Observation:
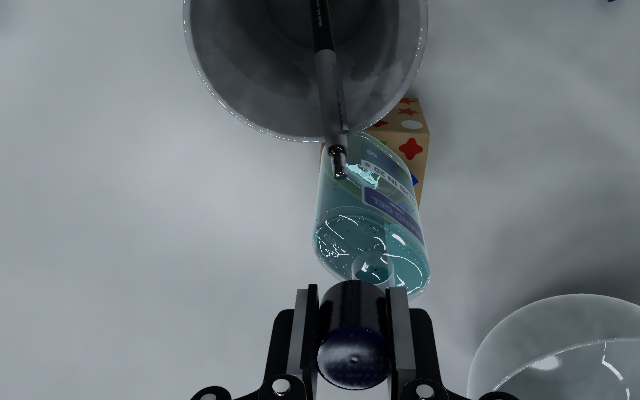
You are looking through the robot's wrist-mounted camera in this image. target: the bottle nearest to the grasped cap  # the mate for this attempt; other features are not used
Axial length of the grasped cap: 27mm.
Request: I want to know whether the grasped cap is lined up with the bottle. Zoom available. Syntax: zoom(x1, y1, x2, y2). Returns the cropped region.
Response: zoom(260, 190, 470, 400)
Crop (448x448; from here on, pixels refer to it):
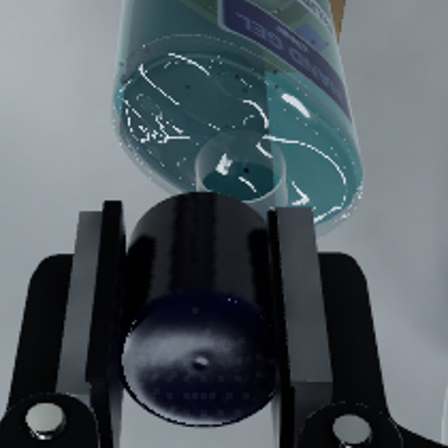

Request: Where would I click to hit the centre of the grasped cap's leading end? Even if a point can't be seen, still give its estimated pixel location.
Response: (202, 253)

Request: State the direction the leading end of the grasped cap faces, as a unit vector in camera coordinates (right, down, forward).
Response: [0.07, -0.41, 0.91]

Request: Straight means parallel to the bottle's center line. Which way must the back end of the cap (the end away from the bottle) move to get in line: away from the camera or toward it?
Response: Away from the camera

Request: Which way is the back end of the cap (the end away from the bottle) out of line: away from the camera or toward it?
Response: Toward it

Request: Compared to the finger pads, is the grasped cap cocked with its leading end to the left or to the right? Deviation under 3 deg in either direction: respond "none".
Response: none

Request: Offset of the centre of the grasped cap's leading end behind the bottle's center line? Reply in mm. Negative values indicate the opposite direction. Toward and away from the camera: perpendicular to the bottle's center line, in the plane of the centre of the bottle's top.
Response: 3

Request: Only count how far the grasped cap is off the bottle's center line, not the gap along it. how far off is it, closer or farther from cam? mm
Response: farther, 3 mm

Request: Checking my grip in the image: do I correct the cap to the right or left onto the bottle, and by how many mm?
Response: Right, 6 mm

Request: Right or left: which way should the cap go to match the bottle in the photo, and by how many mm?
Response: Right, 6 mm

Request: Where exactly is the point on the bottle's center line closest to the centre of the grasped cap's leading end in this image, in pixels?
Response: (242, 236)

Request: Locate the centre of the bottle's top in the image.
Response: (239, 166)

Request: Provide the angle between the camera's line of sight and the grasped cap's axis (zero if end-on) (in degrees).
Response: 35

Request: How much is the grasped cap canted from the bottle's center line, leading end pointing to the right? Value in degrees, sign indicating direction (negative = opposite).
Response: 0

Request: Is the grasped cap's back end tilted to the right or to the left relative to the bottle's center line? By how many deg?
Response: 0 deg

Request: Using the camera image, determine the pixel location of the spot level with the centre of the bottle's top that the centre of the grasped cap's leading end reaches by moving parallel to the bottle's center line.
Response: (202, 182)
